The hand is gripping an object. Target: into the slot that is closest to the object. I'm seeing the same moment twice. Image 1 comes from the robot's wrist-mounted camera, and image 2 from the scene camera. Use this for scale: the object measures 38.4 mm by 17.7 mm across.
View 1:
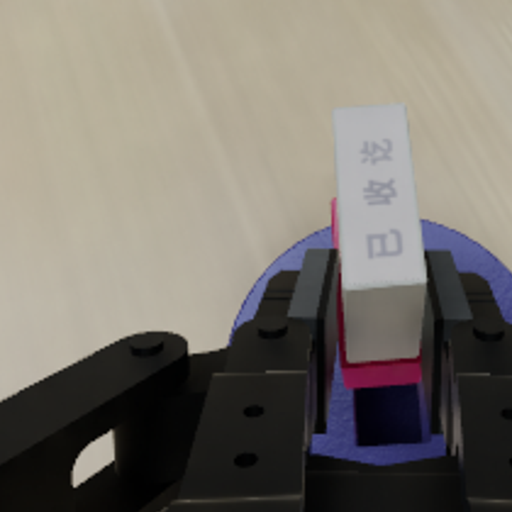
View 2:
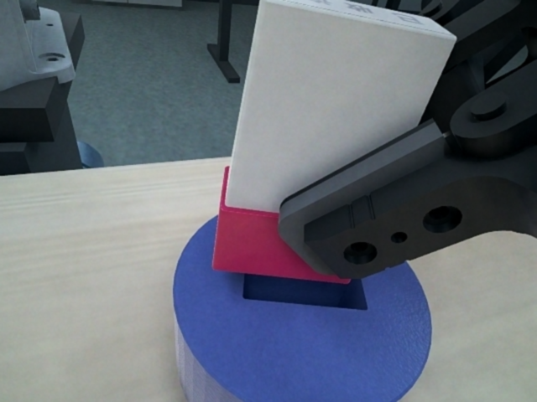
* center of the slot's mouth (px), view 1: x=388, y=362
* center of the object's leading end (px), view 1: x=375, y=305
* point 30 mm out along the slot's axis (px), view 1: x=389, y=326
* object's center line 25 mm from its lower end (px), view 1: x=376, y=270
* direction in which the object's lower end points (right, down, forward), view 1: [0.00, 0.47, 0.89]
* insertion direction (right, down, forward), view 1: [0.00, 0.50, 0.87]
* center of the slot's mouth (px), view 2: x=304, y=279
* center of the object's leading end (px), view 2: x=281, y=253
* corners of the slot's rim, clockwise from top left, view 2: x=246, y=252, x=357, y=263, x=368, y=310, x=242, y=298
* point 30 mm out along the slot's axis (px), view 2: x=327, y=212
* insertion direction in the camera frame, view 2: [-0.14, 0.75, 0.64]
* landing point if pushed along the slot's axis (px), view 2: x=273, y=283
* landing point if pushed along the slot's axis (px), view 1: x=375, y=323

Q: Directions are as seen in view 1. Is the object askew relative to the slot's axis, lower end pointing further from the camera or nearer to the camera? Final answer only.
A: further

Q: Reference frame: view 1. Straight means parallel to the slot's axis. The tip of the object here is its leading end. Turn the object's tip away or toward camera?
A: toward

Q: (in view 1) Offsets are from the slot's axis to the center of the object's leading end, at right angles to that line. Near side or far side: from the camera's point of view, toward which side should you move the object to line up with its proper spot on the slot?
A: Near side

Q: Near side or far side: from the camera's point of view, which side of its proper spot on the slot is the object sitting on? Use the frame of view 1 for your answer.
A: Far side

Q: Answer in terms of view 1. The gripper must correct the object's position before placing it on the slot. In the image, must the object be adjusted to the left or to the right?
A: To the right

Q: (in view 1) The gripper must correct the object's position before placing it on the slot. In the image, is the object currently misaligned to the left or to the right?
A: To the left

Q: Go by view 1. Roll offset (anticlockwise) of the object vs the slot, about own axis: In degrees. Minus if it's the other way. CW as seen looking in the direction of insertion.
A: 1

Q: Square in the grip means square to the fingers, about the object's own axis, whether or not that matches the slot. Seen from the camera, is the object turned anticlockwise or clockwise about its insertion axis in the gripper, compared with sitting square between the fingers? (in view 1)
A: Anticlockwise
